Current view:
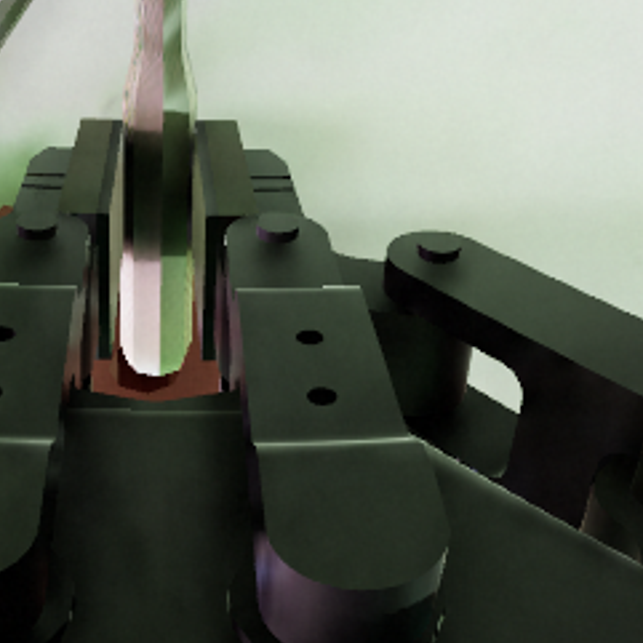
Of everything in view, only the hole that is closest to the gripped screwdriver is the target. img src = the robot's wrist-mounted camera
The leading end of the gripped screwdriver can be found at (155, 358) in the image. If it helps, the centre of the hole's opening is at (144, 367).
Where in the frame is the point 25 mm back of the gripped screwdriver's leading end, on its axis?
(156, 230)
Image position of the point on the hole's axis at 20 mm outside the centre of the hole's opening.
(144, 281)
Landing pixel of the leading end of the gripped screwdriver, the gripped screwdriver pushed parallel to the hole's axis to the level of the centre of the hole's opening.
(155, 392)
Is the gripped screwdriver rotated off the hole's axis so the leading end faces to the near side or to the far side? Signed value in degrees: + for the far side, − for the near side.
-8
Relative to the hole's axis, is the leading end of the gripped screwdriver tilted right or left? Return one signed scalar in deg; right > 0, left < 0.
0
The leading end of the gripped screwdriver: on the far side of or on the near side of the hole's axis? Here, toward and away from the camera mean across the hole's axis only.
near side
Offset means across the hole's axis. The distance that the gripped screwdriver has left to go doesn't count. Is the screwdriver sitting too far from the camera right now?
No
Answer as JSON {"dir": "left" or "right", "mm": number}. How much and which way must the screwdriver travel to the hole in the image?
{"dir": "left", "mm": 1.9}
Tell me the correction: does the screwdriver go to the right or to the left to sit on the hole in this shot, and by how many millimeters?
To the left, 1.9 millimeters
